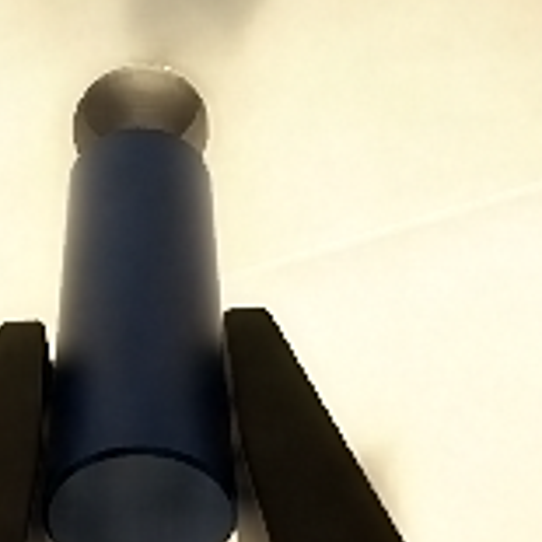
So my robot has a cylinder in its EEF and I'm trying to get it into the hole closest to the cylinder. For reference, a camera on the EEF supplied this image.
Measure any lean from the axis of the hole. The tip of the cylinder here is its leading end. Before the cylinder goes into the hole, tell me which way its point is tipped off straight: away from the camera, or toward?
Toward
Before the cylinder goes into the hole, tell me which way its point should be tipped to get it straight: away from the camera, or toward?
Away
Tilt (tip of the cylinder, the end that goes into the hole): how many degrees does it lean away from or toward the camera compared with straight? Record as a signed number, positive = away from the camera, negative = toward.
-9.5°
